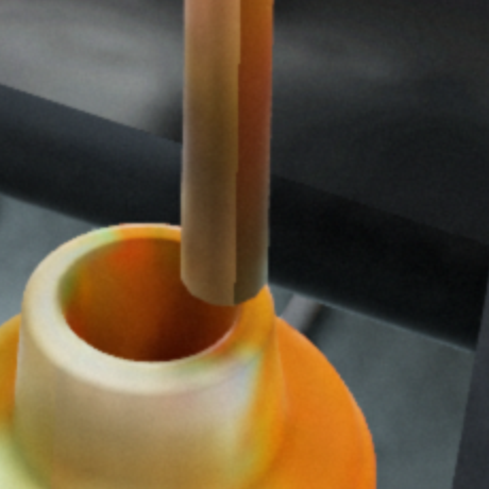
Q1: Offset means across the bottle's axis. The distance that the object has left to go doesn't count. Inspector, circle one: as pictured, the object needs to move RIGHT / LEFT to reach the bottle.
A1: Left

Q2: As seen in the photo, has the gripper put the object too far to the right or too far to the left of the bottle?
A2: It has put it too far to the right.

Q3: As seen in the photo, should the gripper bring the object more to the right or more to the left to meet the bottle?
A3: It should bring it more to the left.

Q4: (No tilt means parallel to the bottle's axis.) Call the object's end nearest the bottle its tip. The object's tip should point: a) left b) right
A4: a

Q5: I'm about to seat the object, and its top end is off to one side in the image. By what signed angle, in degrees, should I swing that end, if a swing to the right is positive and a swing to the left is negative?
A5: 4°

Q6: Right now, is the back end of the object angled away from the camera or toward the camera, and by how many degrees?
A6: Toward the camera, 6 degrees

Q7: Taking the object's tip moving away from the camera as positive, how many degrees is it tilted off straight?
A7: 6°

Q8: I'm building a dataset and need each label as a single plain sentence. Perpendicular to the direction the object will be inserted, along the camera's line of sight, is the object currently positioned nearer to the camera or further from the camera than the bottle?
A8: It is positioned nearer to the camera.
